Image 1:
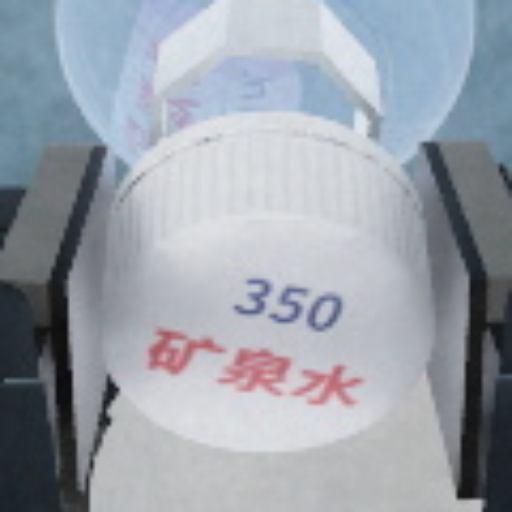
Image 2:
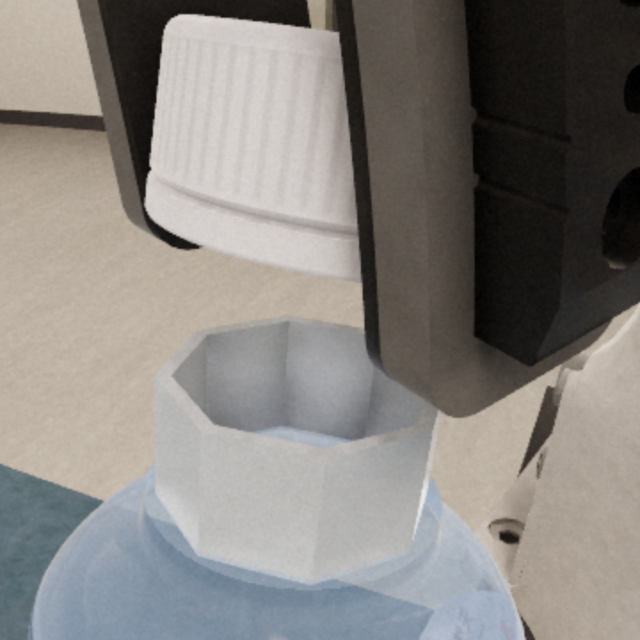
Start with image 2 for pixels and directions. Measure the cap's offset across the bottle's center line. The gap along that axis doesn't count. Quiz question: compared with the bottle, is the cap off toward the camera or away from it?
Away from it

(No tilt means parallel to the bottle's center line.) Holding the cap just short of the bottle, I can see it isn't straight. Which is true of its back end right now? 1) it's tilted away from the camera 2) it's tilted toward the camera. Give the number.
1

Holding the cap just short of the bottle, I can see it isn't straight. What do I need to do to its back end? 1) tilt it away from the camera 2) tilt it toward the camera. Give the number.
2

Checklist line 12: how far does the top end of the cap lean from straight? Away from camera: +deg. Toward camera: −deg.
5°

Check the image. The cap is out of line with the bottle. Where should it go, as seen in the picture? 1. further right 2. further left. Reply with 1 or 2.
2

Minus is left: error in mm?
1.5 mm

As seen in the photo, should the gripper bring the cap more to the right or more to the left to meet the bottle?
It should bring it more to the left.

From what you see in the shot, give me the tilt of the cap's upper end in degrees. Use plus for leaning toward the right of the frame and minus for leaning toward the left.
5°
